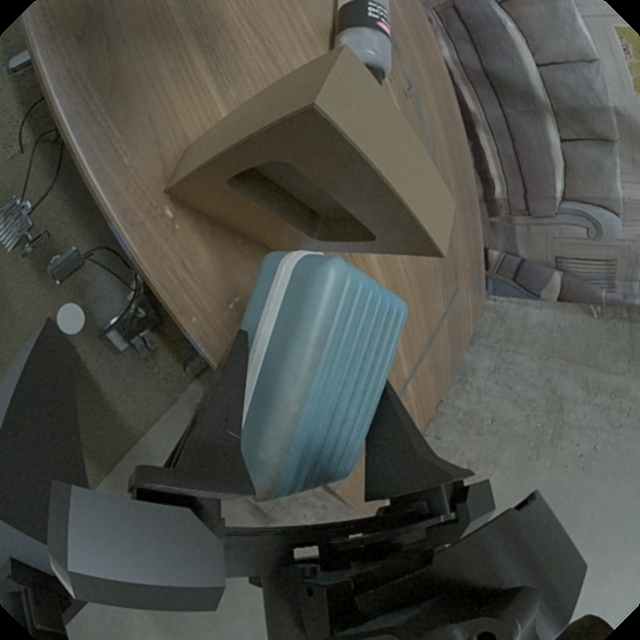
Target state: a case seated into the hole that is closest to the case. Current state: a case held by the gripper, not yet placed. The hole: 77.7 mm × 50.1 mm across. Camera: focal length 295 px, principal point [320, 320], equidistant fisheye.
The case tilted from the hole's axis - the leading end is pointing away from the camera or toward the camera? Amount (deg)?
Toward, 3 degrees
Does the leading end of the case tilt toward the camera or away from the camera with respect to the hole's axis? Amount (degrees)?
Toward, 3 degrees
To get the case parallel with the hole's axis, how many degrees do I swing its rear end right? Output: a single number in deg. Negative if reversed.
+1
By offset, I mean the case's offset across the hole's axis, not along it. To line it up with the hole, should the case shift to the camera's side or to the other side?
the camera's side
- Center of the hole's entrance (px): [303, 209]
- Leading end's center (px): [345, 273]
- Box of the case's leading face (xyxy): [276, 246, 404, 297]
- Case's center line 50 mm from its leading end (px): [314, 368]
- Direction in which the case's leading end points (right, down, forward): [0.31, -0.95, 0.03]
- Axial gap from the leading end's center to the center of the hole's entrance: 25 mm
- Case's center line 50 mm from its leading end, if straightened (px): [316, 369]
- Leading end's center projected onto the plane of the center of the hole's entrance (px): [358, 229]
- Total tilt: 3 degrees
